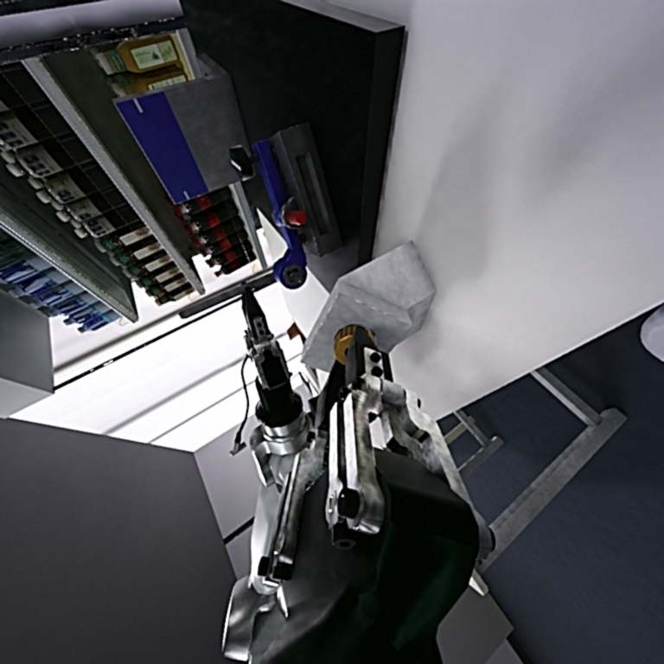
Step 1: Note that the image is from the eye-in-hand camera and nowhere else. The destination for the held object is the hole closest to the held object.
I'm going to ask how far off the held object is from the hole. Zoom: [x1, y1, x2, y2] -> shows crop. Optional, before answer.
[310, 290, 430, 410]
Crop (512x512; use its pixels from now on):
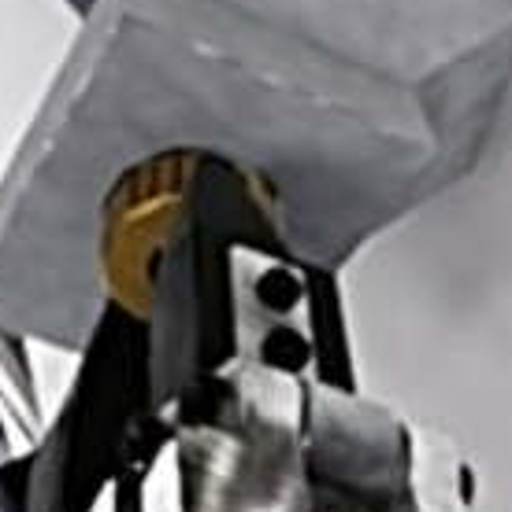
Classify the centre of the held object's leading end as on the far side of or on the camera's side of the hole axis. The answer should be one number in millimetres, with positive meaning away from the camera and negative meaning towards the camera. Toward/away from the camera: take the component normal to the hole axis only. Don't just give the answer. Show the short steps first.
Leading end at (191, 223), hole at (191, 221)
Gap along the axis ≈ 18.4 mm
Pushed straight in, it lands at (186, 160)
Its miss has a component of 60.8 px towards the camera
Scale that way ≈ 4.38 px/mm
Offset = 60.8 / 4.38 = 13.9 mm
=> -13.9
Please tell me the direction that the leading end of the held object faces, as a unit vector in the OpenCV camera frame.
[0.08, -0.58, 0.81]
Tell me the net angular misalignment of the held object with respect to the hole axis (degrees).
4°
